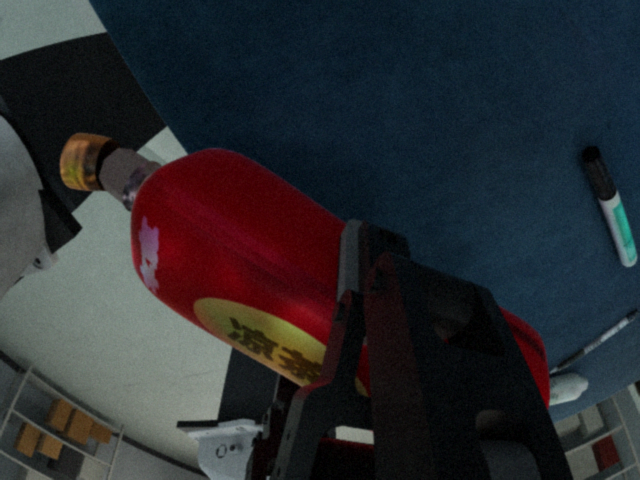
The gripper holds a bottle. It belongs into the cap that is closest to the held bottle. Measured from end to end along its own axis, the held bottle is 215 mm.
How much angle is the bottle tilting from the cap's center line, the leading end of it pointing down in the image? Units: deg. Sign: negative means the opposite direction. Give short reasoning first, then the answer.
Leading end at (117,169)
50 mm back along its center line: (182,215)
If it were straight, that would be at (205,183)
The difference has a component of 33.9 px down in the image
At about 2.15 px/mm, that's 33.9 / 2.15 = 15.8 mm
Its rear end leans asin(15.8 / 50) = 18° that way, so its leading end points up in the image
Answer: -18
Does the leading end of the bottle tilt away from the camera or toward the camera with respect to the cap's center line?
Away
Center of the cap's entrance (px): (109,165)
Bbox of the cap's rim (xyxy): [95, 140, 121, 189]
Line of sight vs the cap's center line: 58°
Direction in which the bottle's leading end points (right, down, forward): [-0.85, -0.51, 0.13]
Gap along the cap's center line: 6.3 mm
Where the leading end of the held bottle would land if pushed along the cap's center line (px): (108,167)
